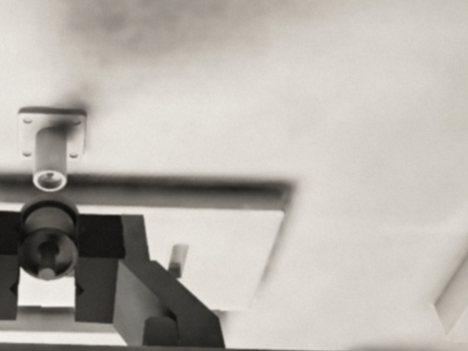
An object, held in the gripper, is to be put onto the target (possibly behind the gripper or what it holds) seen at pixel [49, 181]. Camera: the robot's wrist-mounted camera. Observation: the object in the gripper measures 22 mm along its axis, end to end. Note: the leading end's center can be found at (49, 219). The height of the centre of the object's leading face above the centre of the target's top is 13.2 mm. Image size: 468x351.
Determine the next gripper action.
Tilt the object's back end 22 degrees away from the camera, pivoting on its leading end. Shift the object 1.5 mm away from the camera. Then push it straight on.
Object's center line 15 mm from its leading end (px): (48, 255)
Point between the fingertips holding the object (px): (49, 231)
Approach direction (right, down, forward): [-0.01, -0.67, 0.74]
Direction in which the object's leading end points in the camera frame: [-0.02, -0.35, 0.94]
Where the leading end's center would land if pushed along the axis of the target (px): (50, 177)
